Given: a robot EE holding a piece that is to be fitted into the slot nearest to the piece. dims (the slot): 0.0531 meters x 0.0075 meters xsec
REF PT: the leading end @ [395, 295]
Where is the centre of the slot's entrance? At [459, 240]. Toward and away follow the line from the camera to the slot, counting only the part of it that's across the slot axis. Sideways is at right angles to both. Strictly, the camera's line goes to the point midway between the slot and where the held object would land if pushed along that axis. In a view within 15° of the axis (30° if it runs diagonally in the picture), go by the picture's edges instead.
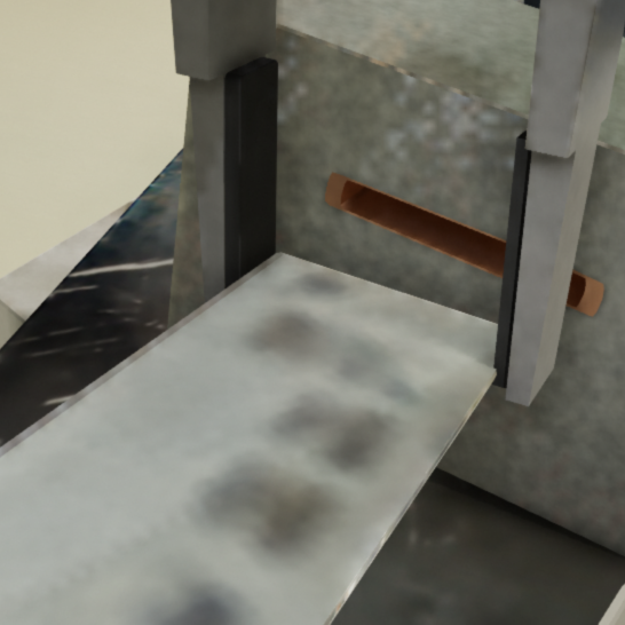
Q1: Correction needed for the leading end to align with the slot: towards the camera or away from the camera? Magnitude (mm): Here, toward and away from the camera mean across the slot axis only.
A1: 4 mm towards
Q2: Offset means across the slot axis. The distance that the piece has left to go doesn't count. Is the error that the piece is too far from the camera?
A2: Yes
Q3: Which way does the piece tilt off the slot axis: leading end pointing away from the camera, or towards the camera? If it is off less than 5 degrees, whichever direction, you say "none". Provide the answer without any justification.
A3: Away
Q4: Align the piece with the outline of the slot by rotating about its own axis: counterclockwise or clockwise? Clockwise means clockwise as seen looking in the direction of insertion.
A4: Clockwise
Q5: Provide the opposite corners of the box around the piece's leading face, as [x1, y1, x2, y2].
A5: [275, 253, 522, 340]
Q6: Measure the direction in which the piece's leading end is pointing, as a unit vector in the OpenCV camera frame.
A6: [0.35, -0.30, 0.89]
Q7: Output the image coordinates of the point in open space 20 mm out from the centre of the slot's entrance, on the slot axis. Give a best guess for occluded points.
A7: [413, 284]
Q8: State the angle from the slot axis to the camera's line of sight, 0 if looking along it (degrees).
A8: 35
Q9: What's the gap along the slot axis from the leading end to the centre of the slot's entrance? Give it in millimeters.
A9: 21 mm
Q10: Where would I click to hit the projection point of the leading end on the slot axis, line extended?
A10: [411, 286]
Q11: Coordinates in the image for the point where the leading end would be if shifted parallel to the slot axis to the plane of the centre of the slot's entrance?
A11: [443, 249]
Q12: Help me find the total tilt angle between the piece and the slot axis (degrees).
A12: 6
